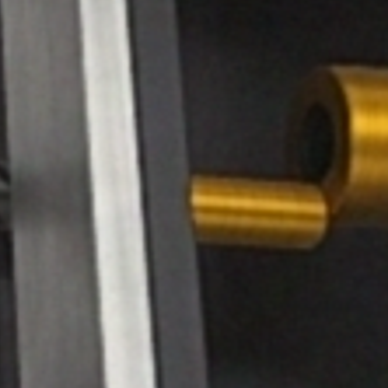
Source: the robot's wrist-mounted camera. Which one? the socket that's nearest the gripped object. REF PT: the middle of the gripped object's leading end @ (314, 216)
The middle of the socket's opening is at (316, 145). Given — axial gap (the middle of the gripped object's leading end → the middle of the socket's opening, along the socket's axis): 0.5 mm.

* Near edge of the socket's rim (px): (332, 145)
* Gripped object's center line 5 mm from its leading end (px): (277, 214)
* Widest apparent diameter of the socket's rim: 74 px
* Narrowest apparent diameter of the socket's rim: 31 px
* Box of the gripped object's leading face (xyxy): [299, 185, 330, 248]
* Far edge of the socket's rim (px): (301, 145)
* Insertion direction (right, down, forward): [0.99, 0.04, 0.09]
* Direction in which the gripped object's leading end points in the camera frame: [0.98, 0.07, 0.17]
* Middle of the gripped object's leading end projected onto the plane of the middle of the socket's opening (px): (318, 217)
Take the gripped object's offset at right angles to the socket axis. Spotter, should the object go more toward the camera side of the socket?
No
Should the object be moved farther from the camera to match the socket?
Yes
